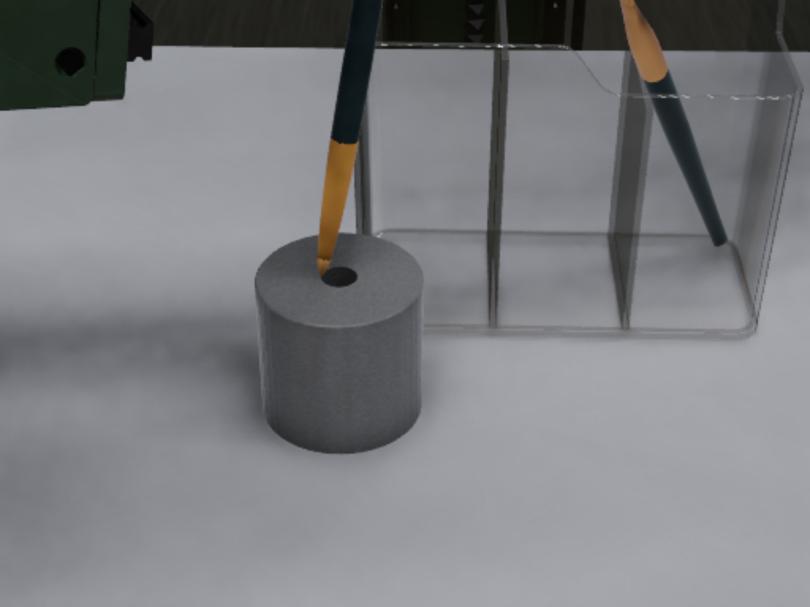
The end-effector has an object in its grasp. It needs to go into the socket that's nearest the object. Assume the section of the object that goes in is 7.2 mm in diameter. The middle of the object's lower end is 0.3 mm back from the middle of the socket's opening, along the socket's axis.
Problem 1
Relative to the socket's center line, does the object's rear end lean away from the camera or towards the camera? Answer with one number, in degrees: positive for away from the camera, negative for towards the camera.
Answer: 4.7
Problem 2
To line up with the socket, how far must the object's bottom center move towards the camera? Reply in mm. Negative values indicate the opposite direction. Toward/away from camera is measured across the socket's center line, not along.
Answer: -0.5
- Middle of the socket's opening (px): (339, 276)
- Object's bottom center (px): (321, 277)
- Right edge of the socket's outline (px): (357, 276)
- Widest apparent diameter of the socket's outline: 37 px
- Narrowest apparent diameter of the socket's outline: 20 px
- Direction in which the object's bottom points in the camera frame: [-0.18, 0.86, 0.48]
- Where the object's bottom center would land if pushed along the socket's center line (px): (321, 278)
